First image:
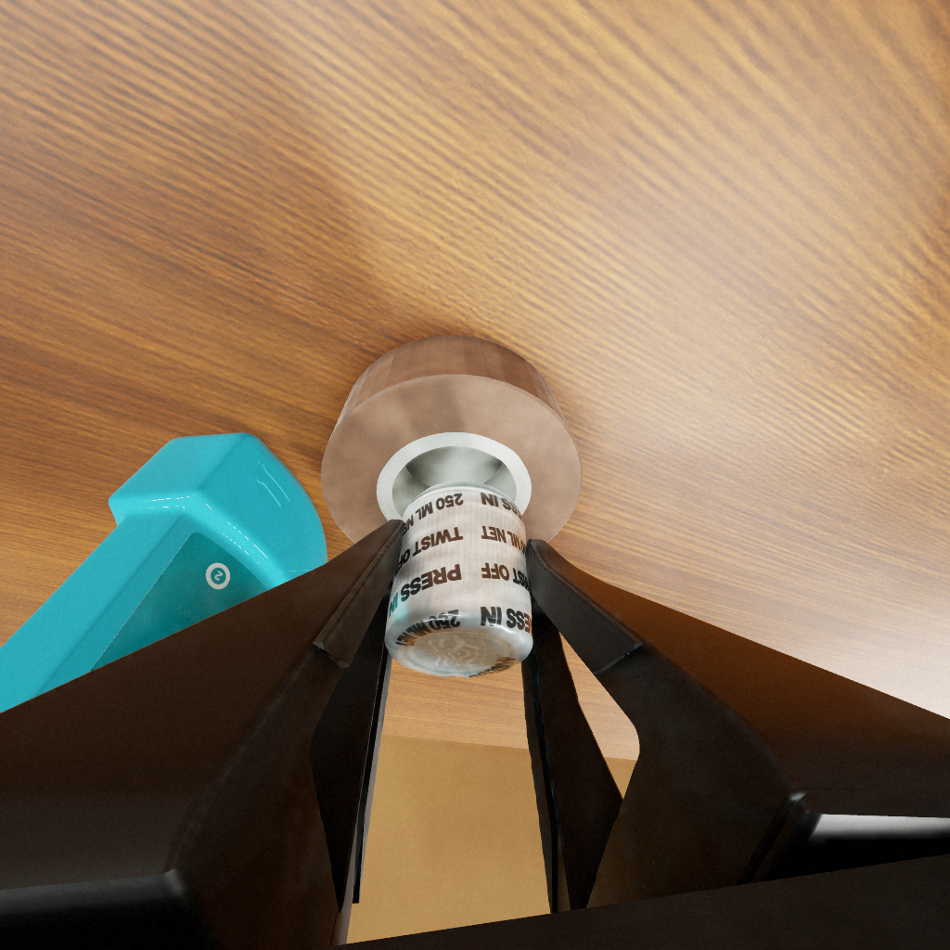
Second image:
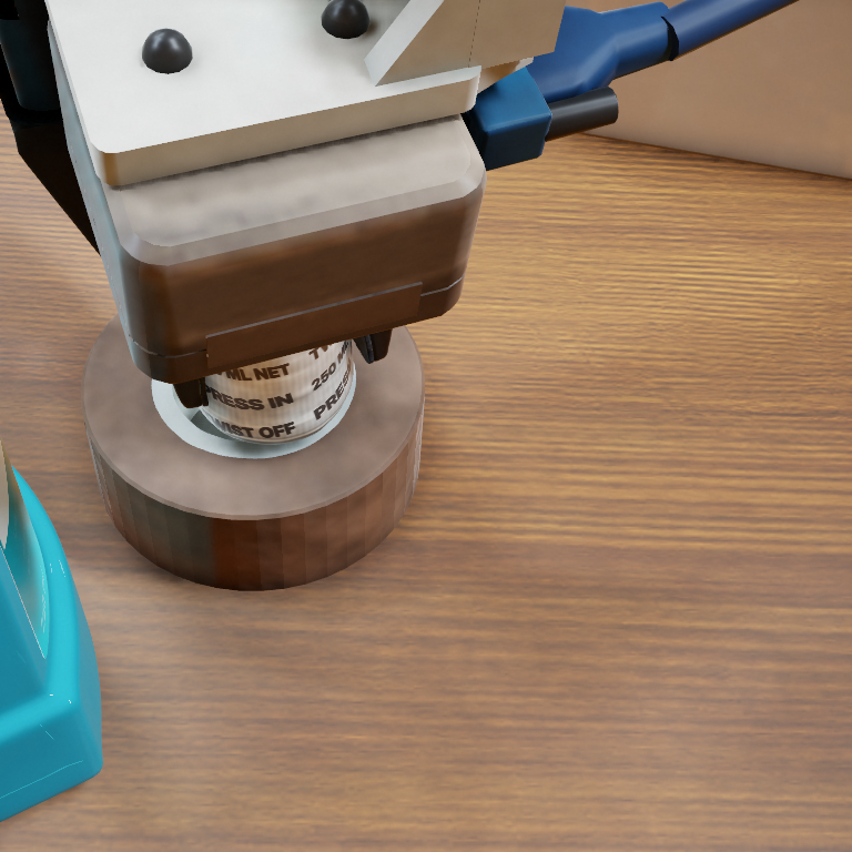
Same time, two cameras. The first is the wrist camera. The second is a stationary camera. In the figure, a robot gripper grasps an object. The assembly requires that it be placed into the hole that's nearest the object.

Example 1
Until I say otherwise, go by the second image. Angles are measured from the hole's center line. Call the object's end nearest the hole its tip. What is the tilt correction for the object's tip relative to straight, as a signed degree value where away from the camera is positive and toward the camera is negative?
-6°
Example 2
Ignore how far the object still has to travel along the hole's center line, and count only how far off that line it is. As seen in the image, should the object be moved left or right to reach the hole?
Left
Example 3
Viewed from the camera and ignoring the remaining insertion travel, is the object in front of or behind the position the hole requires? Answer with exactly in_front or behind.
in_front
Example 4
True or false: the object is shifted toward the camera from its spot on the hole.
True
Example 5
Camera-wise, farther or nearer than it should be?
Nearer
